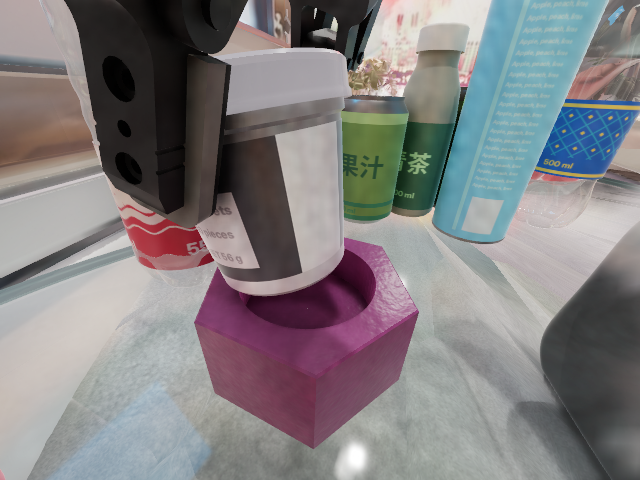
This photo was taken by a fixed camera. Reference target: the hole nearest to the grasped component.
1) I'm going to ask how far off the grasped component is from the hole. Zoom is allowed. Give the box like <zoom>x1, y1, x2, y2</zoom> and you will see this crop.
<zoom>80, 0, 470, 390</zoom>
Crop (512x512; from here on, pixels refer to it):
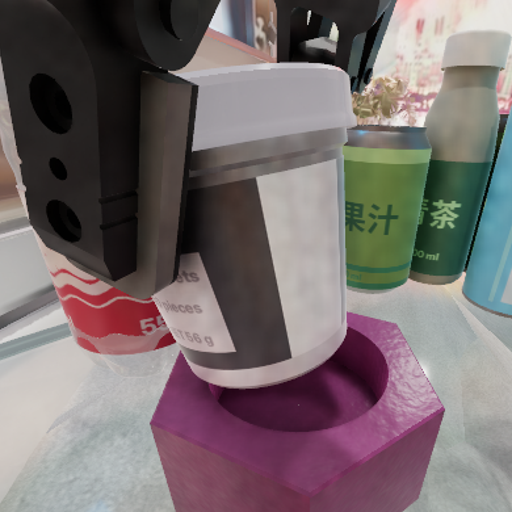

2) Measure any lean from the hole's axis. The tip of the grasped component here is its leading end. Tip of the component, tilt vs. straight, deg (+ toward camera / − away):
4°

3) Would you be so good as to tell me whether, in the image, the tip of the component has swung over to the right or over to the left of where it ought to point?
It has swung 11° over to the right.

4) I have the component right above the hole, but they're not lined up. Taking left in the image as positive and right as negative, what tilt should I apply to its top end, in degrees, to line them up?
-11°

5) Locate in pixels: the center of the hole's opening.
[299, 361]

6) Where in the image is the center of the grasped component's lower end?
[269, 340]

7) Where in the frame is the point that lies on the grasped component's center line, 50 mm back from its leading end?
[229, 182]

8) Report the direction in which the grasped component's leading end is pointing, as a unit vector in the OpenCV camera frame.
[0.16, 0.88, 0.44]

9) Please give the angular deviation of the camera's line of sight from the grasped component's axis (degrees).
61°

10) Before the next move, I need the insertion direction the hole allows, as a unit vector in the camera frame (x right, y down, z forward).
[-0.03, 0.87, 0.50]

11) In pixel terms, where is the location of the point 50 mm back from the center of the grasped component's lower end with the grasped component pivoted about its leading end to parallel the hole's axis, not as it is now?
[263, 181]

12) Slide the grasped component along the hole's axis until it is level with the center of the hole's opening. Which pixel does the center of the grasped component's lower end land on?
[270, 361]
